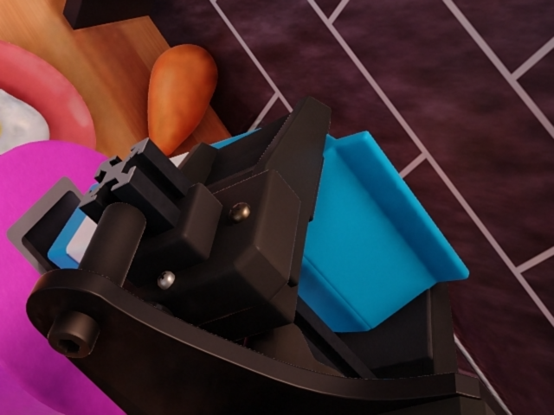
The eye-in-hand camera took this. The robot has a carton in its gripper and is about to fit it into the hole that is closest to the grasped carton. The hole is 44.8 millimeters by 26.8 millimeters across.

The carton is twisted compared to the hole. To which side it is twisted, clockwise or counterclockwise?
Counterclockwise

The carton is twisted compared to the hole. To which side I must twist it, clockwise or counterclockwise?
Clockwise

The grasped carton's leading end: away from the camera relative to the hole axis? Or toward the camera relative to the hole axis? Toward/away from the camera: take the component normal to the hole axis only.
away

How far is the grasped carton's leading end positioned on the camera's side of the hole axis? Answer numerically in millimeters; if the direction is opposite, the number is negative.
-1.8

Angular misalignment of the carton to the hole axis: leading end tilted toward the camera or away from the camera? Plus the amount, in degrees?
away, 12°

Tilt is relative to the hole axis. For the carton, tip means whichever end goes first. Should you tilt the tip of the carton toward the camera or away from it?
toward

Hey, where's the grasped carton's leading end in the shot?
(125, 266)

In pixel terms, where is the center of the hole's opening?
(98, 272)

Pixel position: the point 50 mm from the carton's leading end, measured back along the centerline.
(254, 242)

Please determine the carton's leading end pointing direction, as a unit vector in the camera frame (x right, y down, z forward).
[-0.76, 0.17, 0.63]

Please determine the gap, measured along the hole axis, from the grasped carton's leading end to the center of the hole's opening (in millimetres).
8.5 mm

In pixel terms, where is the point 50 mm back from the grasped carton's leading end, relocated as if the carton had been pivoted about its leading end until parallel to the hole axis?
(265, 202)

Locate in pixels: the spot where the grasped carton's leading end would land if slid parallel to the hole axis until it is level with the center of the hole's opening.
(104, 276)
